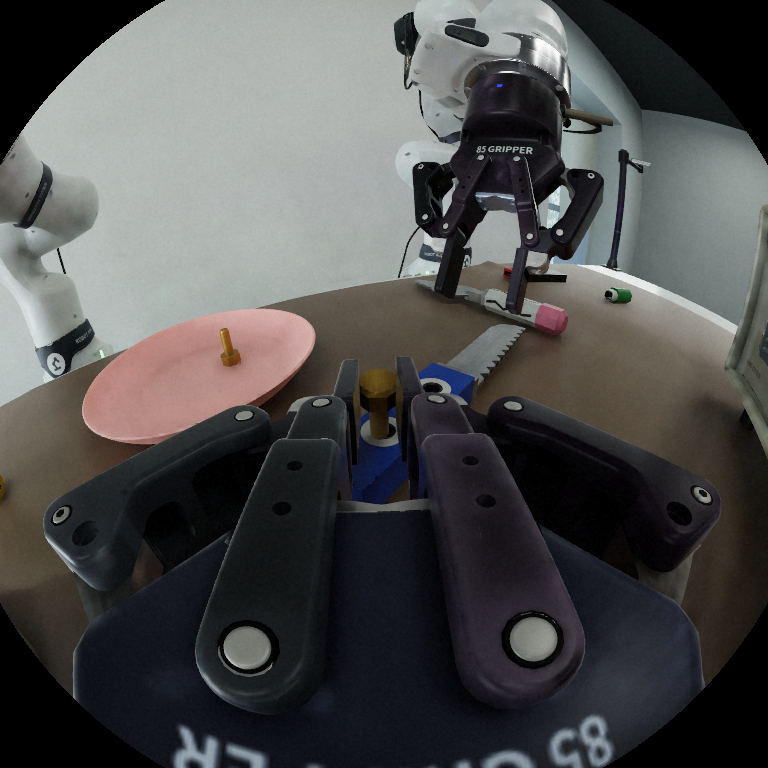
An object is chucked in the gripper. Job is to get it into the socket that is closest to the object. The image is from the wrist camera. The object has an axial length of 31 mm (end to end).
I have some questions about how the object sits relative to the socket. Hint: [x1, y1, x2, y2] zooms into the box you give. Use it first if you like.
[330, 360, 440, 470]
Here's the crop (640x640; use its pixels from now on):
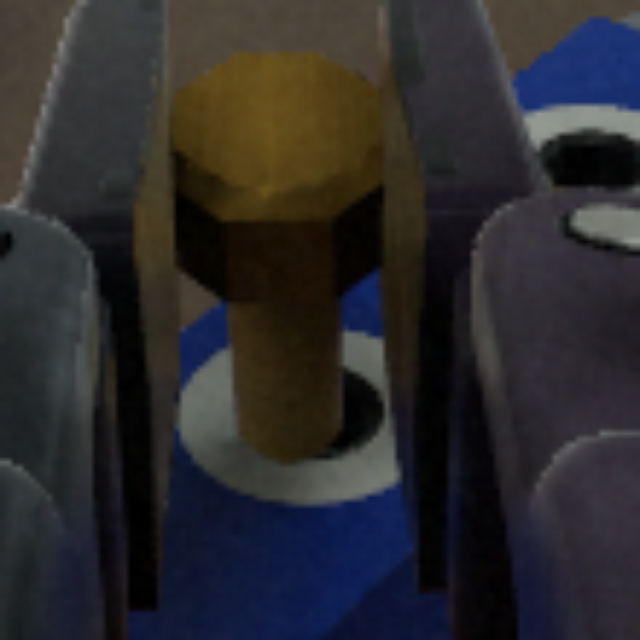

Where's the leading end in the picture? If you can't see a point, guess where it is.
(289, 434)

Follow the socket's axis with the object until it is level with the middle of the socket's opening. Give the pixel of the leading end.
(290, 459)

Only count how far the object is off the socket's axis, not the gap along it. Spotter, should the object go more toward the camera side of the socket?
No

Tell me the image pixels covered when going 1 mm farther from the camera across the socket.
8.4

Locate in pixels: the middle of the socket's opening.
(310, 410)

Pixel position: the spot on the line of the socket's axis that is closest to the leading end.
(309, 386)

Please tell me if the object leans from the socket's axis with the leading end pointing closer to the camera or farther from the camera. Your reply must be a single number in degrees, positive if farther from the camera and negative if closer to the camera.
+8

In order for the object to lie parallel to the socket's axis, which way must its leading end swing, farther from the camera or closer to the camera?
Closer

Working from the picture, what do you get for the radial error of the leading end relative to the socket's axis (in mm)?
5.7 mm
